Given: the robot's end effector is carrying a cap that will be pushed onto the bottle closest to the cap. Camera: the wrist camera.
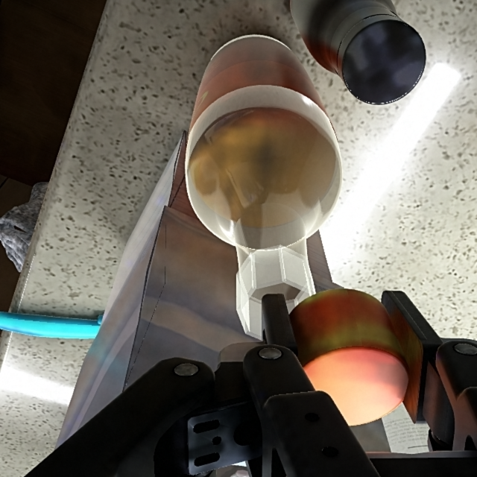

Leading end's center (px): [336, 327]
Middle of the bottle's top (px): [278, 312]
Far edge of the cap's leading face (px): [340, 363]
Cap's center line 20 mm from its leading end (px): [348, 381]

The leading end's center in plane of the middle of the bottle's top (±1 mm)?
No
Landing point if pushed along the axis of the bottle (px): [331, 308]
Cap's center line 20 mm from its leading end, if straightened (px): [348, 377]

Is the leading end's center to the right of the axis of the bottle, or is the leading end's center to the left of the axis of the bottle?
Right

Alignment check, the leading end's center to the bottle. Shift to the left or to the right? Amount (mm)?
Left, 16.0 mm

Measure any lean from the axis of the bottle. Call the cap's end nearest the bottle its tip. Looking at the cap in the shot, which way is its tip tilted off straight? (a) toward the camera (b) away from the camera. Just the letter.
a
